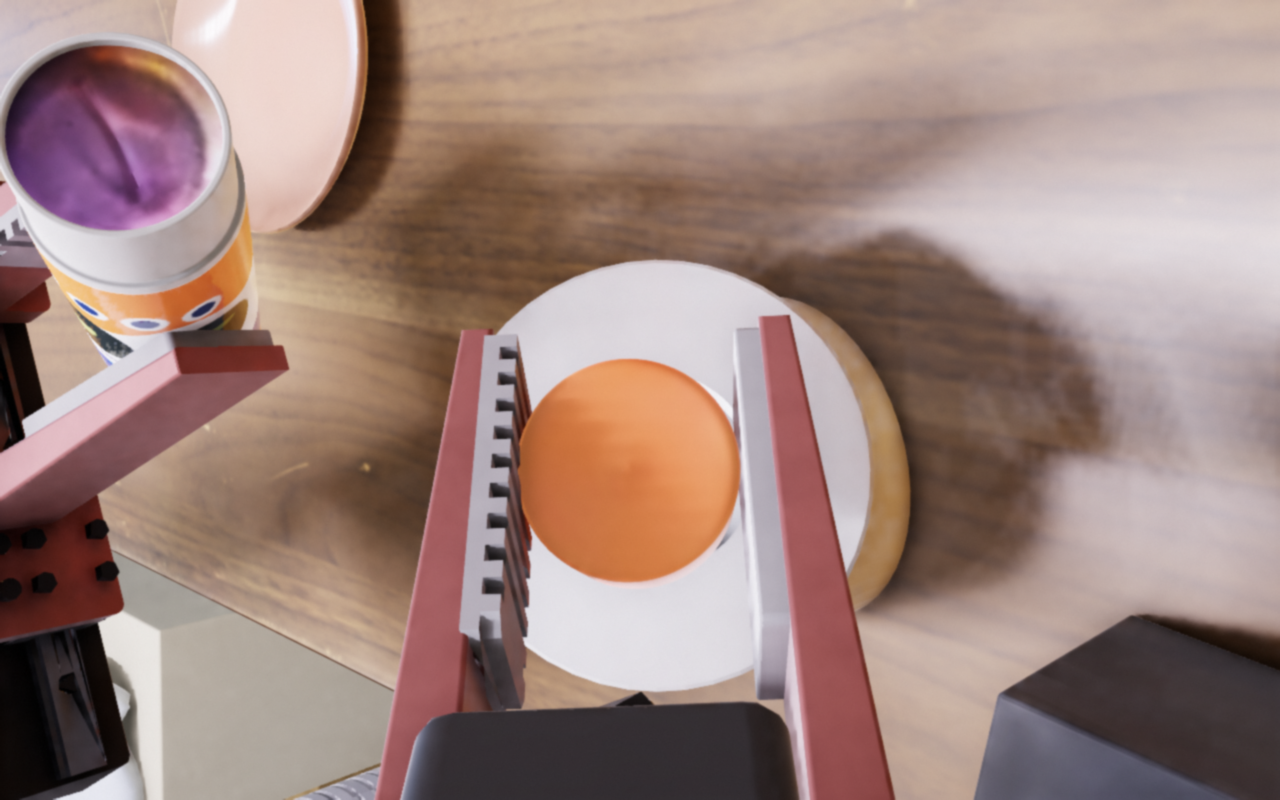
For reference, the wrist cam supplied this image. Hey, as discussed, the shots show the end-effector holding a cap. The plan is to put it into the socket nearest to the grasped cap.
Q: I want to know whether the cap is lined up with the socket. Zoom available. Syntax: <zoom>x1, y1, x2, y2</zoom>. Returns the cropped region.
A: <zoom>380, 270, 790, 680</zoom>
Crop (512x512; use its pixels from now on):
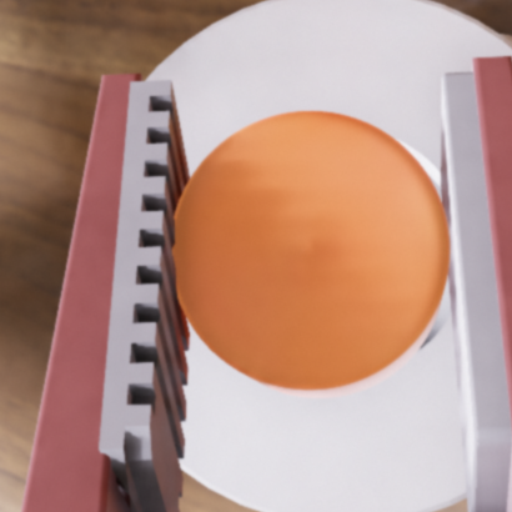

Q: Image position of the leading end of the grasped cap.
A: [319, 272]

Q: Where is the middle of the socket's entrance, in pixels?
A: [344, 250]

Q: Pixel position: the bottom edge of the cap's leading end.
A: [319, 398]

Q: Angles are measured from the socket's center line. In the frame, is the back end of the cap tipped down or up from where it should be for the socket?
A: up

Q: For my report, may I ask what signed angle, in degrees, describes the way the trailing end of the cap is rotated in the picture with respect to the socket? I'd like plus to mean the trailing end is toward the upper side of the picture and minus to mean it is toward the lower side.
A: +2°

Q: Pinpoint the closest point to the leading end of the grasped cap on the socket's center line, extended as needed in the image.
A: [330, 231]

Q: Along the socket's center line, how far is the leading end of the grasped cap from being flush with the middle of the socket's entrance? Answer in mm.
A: Unclear from nearly end-on: about 19 to 39 mm. A side view would help.

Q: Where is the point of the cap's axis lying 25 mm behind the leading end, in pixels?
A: [308, 246]

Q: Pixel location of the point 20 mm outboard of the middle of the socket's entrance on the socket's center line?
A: [334, 237]

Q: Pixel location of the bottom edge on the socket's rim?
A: [344, 375]

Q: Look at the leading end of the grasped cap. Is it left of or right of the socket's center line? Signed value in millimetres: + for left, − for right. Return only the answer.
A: 1

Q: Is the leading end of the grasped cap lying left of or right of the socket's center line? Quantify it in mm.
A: left, 1 mm

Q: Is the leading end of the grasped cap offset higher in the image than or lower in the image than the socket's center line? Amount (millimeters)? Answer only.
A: lower, 4 mm

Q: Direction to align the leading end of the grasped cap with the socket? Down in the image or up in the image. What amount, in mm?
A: up, 4 mm

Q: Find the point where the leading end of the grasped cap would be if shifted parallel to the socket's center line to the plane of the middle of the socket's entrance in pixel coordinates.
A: [334, 285]

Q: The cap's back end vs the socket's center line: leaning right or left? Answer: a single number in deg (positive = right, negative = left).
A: 2

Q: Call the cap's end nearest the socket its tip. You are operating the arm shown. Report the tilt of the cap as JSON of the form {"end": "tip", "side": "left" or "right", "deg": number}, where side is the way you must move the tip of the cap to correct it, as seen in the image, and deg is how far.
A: {"end": "tip", "side": "right", "deg": 2}

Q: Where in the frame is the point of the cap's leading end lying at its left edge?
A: [195, 272]

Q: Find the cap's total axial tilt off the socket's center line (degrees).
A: 3 deg
